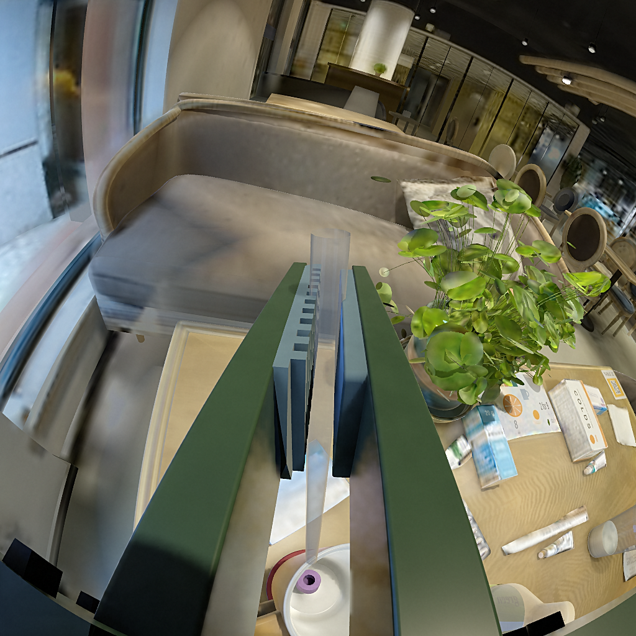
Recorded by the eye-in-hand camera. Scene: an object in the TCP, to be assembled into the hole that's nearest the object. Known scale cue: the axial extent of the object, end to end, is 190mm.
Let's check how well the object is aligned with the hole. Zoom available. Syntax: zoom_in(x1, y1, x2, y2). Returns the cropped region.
zoom_in(260, 510, 360, 610)
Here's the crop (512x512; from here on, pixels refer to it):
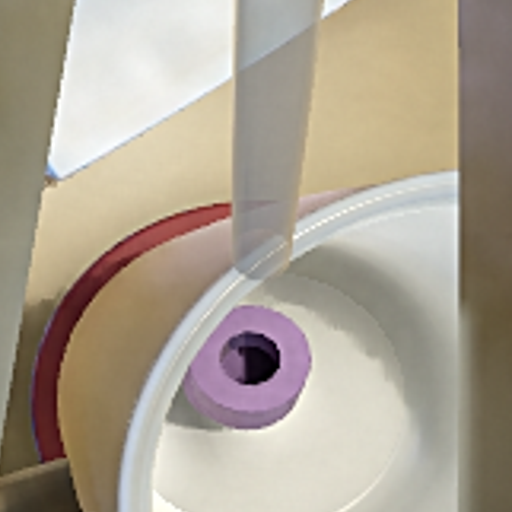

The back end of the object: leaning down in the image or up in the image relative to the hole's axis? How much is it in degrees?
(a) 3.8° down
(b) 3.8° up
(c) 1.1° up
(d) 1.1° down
b

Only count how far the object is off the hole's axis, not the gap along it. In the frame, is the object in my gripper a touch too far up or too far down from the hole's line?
up

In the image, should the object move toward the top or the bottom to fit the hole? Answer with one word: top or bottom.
bottom

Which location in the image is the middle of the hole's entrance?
[250, 358]

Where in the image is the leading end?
[261, 254]

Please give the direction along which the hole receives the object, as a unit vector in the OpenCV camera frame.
[-0.04, 0.83, 0.56]

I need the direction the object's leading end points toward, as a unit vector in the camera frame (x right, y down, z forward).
[-0.03, 0.86, 0.51]

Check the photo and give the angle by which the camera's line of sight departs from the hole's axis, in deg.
7.5°

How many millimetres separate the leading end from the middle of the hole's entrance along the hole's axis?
Can't tell exactly when looking along the axis: about 73 to 103 mm. A look from the side would settle it.

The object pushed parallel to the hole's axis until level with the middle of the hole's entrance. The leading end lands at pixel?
[251, 338]
